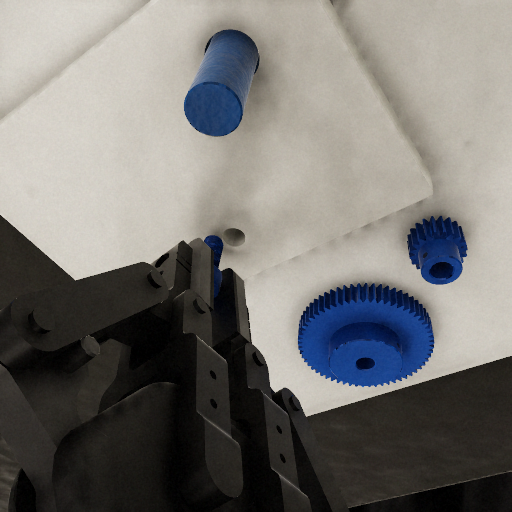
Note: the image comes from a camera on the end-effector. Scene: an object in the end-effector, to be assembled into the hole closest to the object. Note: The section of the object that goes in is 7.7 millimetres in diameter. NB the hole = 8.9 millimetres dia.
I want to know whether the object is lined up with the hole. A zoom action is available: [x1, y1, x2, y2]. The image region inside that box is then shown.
[170, 170, 270, 270]
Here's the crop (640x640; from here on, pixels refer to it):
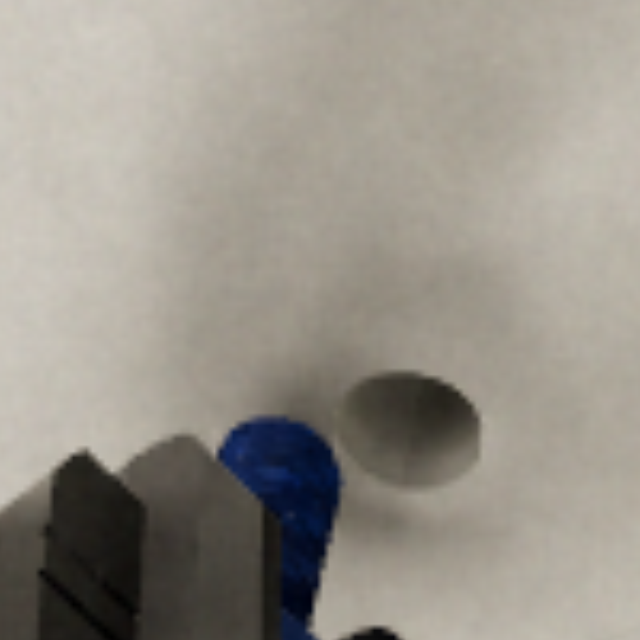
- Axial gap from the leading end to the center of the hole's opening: 3 mm
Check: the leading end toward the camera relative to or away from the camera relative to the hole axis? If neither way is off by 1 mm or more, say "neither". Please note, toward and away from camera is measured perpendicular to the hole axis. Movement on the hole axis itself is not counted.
Away
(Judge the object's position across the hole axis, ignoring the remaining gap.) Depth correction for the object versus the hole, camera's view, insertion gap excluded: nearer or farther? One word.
nearer
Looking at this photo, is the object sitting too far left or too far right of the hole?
It's sitting too far left.
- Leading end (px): (280,467)
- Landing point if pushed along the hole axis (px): (289,431)
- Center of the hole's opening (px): (409,434)
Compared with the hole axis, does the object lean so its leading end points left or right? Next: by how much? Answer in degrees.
0°
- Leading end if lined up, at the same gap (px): (401,470)
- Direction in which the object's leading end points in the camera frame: [0.10, -0.63, 0.77]
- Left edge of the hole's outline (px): (336,416)
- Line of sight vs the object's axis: 39°
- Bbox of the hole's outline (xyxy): [336, 376, 480, 491]
